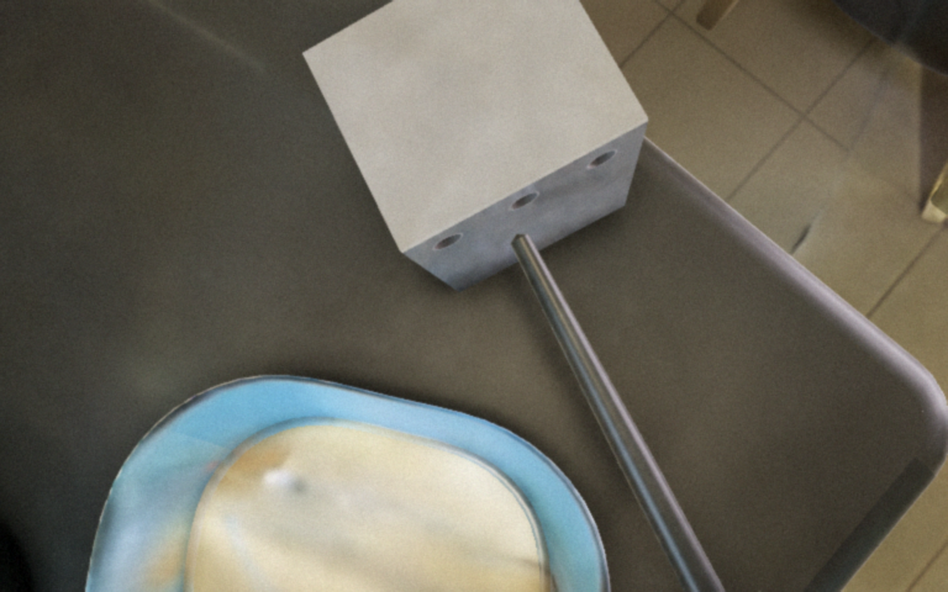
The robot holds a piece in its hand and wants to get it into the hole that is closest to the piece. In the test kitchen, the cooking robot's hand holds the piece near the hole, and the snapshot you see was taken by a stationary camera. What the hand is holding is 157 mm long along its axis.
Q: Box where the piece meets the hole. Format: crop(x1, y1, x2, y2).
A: crop(400, 170, 590, 360)
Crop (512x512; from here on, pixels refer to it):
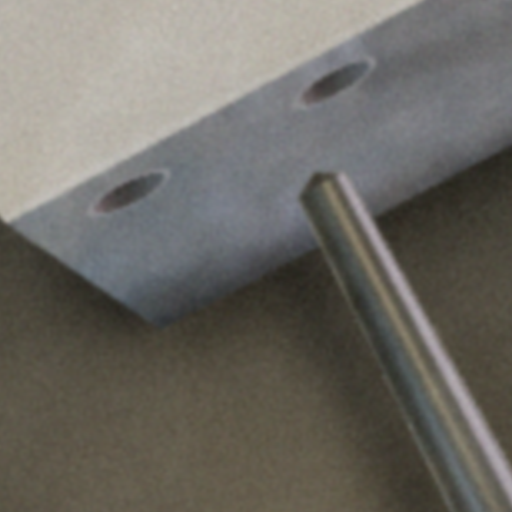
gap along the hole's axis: 5.6 mm
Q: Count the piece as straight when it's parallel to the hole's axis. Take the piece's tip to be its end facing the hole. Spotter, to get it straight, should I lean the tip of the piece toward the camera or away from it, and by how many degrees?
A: Away from the camera, 10.8°
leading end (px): [314, 172]
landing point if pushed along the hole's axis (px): [277, 102]
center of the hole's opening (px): [333, 83]
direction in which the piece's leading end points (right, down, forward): [-0.47, -0.88, -0.02]
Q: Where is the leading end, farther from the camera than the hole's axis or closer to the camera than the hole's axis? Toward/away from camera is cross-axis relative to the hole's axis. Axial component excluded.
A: closer
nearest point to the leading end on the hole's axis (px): [370, 152]
